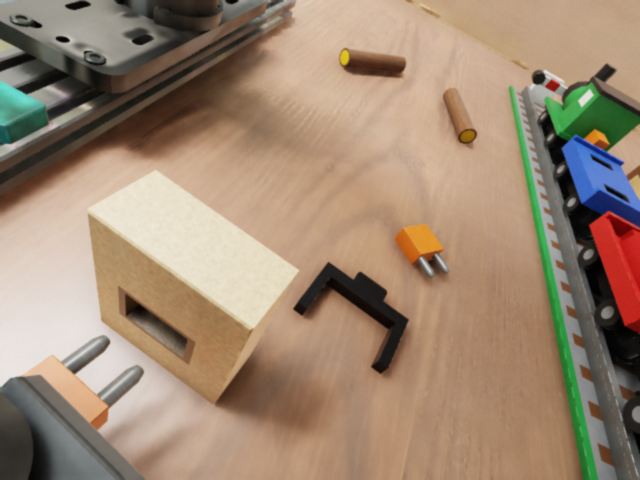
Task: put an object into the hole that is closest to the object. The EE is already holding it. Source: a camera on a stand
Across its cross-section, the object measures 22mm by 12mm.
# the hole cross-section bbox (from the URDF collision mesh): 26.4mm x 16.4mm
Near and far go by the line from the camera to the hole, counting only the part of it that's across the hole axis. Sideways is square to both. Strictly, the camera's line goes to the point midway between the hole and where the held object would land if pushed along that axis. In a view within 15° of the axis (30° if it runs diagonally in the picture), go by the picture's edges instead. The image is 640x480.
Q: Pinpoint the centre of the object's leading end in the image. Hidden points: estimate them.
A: (123, 353)
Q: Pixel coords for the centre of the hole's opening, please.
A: (155, 327)
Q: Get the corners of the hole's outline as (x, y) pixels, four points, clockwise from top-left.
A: (125, 293), (187, 339), (182, 358), (125, 315)
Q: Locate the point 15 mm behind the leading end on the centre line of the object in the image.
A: (77, 390)
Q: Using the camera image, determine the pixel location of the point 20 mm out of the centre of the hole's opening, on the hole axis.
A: (106, 373)
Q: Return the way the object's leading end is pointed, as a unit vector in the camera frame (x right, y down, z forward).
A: [0.47, -0.47, 0.74]
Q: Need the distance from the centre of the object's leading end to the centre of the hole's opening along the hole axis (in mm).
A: 14.1 mm
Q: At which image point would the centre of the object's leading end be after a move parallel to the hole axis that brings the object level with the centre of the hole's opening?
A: (157, 321)
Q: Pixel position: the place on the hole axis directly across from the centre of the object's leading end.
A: (121, 358)
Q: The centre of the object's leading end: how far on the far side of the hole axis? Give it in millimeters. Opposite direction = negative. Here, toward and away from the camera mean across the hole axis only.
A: -5.5
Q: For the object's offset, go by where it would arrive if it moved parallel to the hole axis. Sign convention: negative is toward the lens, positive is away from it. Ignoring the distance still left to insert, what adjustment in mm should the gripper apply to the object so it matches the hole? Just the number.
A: 5.5
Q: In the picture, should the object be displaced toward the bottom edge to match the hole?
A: Yes
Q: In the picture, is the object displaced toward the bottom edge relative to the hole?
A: No
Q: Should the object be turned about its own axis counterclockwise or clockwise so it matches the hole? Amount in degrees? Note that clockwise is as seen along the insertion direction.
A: Counterclockwise, 1°
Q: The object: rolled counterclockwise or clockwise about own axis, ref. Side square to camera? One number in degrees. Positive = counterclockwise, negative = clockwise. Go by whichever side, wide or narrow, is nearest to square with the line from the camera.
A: 18
